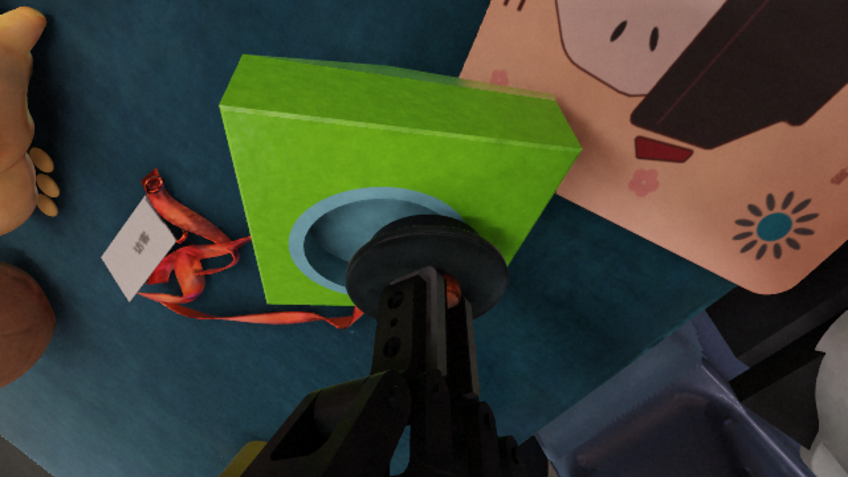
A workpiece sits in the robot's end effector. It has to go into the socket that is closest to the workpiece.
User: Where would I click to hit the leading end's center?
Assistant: (425, 257)
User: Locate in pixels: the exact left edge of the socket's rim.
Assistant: (305, 257)
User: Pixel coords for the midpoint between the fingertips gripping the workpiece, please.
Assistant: (429, 307)
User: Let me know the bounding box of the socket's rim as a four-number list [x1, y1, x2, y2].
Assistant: [303, 198, 457, 291]
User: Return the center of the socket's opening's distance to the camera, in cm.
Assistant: 15.7 cm
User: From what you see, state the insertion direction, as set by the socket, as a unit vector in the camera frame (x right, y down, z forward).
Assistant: [-0.08, -0.78, 0.62]
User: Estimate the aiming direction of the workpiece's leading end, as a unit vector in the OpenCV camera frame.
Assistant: [-0.03, -0.72, 0.69]
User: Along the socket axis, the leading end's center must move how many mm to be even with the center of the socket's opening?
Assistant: 4 mm
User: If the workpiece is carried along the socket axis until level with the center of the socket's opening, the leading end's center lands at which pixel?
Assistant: (425, 248)
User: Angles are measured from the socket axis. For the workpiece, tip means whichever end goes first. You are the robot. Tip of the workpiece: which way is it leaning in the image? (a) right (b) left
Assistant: a
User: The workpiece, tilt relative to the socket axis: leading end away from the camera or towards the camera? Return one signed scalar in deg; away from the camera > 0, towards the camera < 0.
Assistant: 5
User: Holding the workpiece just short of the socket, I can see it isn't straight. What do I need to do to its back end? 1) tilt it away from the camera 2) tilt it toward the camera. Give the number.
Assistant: 1
